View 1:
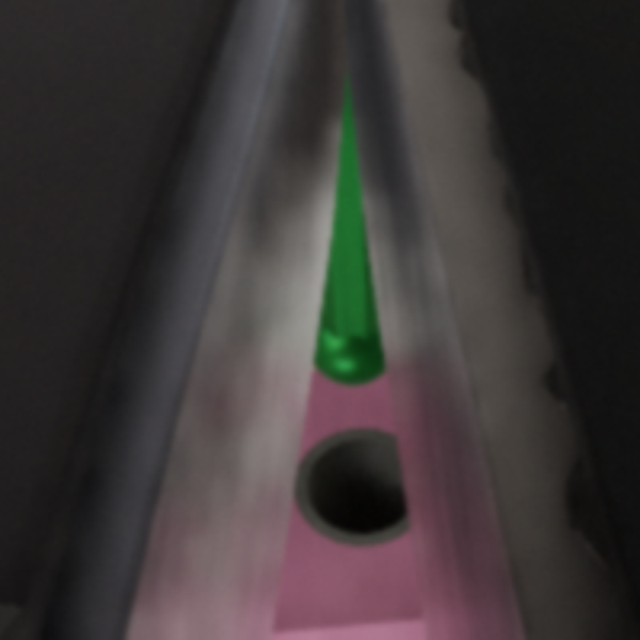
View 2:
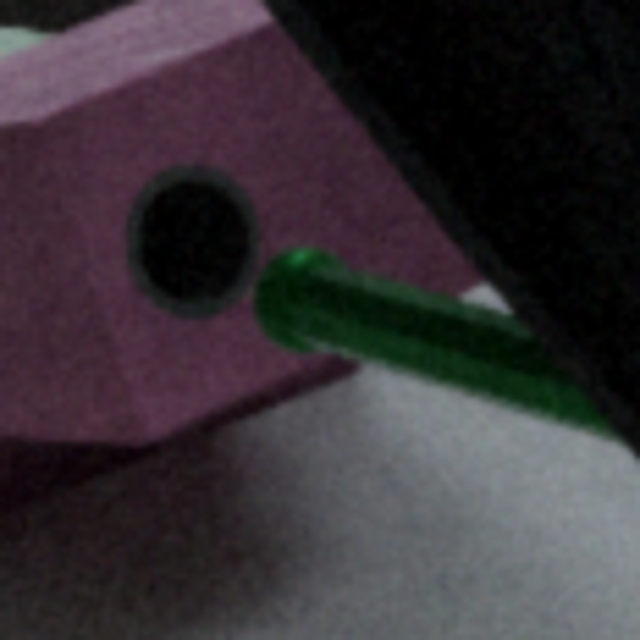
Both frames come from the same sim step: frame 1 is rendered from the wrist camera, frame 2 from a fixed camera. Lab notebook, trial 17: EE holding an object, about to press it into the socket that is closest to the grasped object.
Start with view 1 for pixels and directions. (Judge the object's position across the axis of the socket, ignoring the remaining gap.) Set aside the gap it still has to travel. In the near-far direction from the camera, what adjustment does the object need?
Move it nearer the camera.
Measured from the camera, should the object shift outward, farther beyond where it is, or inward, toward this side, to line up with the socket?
Inward
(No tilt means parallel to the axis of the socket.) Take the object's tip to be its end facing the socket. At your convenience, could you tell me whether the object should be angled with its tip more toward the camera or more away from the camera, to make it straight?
Away
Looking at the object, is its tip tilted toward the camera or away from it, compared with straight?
toward
